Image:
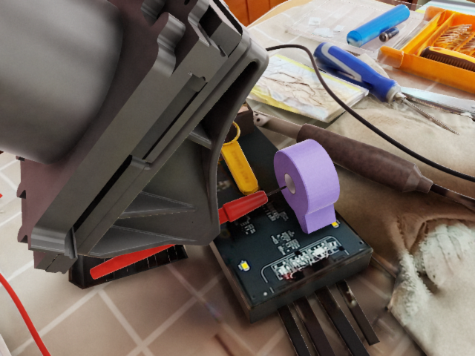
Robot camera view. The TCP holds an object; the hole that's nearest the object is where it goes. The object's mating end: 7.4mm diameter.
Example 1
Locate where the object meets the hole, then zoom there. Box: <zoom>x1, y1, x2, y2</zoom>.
<zoom>220, 140, 320, 240</zoom>
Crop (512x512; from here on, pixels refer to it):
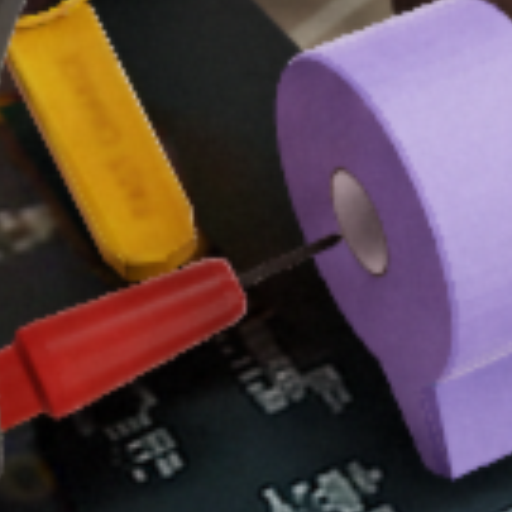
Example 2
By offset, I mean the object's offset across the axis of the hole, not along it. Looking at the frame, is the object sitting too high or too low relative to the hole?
Too low
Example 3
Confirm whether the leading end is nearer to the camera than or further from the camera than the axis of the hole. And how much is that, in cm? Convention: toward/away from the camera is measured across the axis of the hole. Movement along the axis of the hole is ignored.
0.18 cm further
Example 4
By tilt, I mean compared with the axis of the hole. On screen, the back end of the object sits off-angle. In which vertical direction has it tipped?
Down
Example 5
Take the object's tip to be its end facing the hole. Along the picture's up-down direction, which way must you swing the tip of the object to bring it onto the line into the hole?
Downward
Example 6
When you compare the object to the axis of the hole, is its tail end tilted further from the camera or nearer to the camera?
further
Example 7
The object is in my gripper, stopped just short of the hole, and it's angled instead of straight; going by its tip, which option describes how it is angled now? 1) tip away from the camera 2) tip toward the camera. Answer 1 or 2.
2
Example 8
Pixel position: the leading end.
[347, 233]
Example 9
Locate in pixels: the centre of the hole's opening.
[358, 222]
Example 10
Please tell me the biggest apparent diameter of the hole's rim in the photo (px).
108
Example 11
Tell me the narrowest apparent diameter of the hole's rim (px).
37
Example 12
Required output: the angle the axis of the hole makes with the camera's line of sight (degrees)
70
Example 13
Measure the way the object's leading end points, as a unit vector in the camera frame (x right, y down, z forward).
[0.91, -0.41, 0.08]
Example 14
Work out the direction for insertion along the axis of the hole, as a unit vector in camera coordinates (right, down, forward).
[0.91, -0.36, 0.23]
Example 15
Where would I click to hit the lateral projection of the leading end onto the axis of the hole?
[350, 225]
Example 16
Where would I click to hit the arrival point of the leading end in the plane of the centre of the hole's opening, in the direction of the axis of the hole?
[355, 230]
